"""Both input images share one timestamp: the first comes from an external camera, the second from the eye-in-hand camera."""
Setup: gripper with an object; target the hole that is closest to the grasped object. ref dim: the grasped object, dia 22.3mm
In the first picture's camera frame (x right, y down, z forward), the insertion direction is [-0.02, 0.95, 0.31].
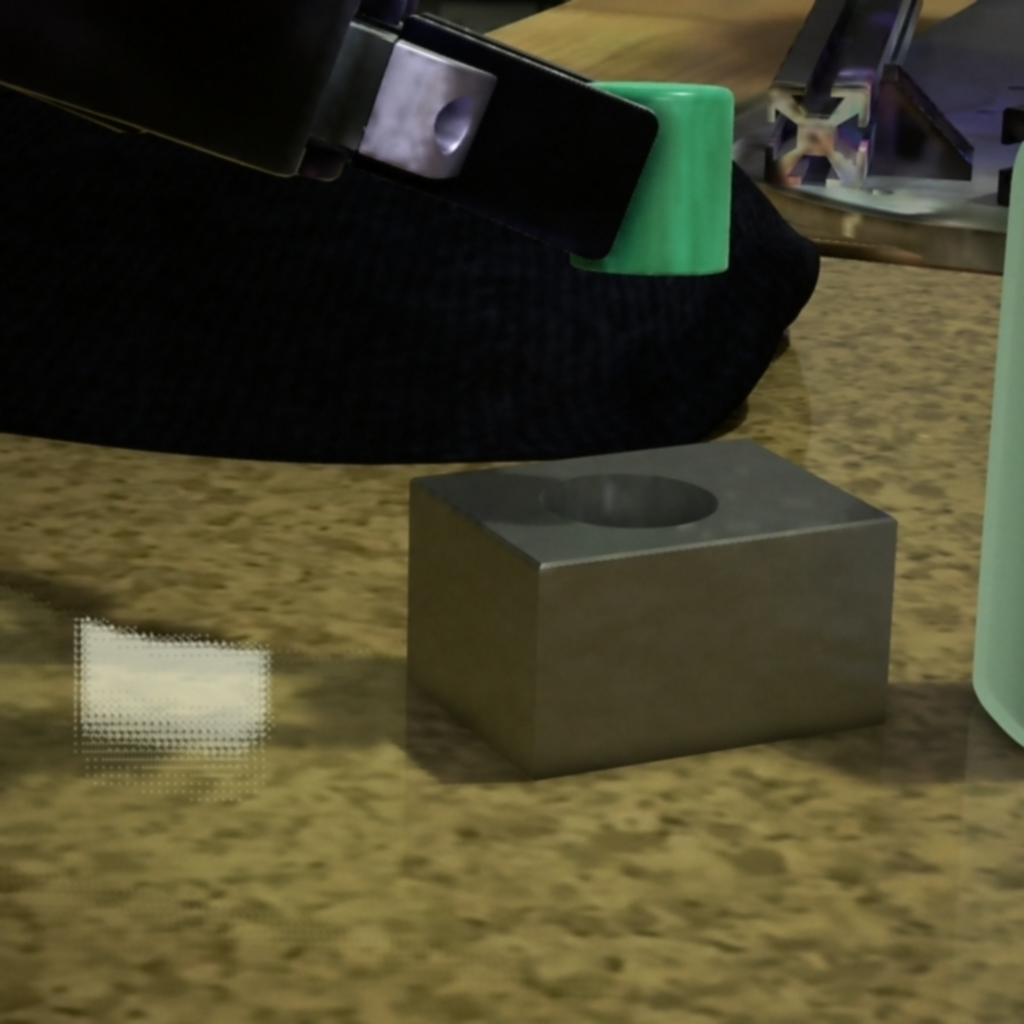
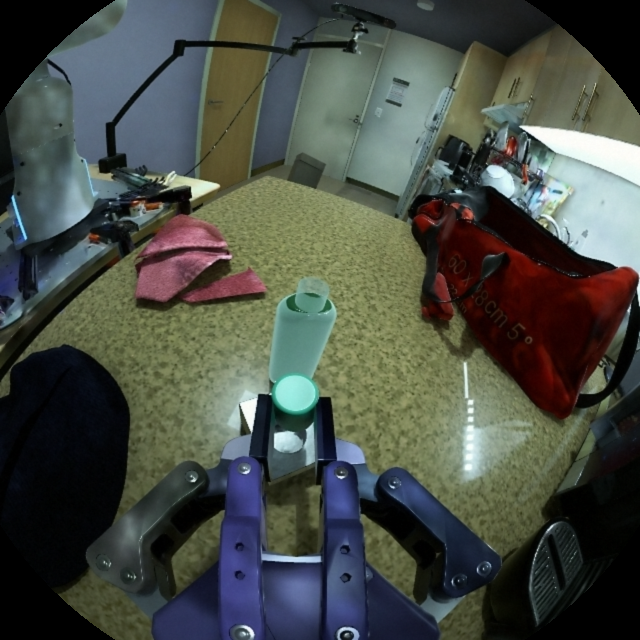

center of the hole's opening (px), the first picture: [629, 500]
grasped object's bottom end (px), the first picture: [648, 267]
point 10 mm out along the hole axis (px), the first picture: [631, 434]
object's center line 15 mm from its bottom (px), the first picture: [652, 161]
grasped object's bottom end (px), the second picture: [294, 413]
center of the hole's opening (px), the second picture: [287, 434]
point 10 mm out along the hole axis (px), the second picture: [289, 429]
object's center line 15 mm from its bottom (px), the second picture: [294, 401]
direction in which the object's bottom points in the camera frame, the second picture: [-0.08, 0.68, 0.73]
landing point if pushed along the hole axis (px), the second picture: [287, 432]
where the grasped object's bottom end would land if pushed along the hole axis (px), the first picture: [640, 500]
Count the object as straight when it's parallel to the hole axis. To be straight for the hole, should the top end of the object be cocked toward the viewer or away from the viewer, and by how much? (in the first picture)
Toward the viewer, 8°
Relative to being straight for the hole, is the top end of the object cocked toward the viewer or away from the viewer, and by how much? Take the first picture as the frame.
Away from the viewer, 8°
